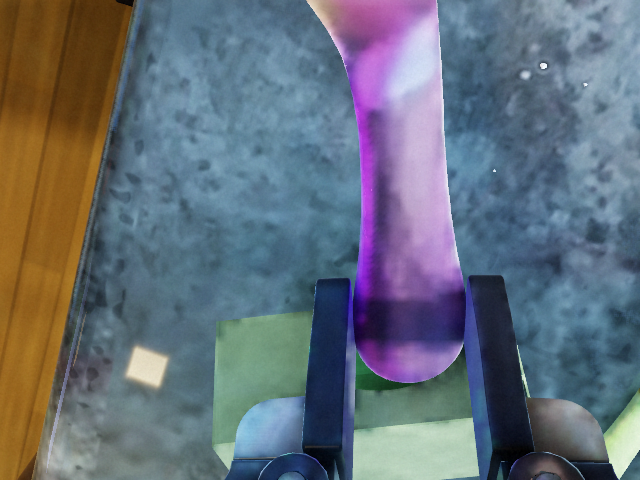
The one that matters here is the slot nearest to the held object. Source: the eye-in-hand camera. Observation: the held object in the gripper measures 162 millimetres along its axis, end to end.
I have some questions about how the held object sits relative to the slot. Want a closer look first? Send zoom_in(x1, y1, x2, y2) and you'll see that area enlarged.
zoom_in(180, 60, 570, 450)
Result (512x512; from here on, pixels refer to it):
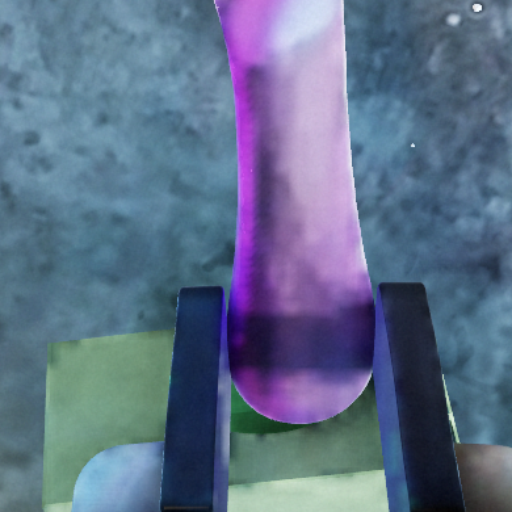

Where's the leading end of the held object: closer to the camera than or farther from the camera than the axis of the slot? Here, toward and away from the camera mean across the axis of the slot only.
closer

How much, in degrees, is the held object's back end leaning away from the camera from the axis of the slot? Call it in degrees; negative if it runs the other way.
6

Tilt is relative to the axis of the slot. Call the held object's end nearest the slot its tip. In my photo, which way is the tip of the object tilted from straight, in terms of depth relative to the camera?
Toward the camera

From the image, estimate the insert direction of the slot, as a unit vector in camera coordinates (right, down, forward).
[0.13, 0.58, 0.80]

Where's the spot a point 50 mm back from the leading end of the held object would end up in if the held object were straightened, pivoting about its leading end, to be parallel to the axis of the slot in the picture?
(297, 237)

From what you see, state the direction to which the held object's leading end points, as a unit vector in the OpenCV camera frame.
[0.13, 0.66, 0.74]

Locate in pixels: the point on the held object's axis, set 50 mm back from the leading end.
(293, 207)

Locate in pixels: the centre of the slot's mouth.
(274, 398)

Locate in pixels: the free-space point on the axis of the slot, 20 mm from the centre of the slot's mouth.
(268, 344)

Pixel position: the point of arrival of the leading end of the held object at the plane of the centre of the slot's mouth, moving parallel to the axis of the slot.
(307, 419)

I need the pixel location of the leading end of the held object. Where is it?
(307, 406)

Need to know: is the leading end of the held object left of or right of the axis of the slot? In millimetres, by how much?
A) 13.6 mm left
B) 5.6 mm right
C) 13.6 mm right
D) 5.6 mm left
B

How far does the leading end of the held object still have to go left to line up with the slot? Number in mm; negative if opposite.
5.6
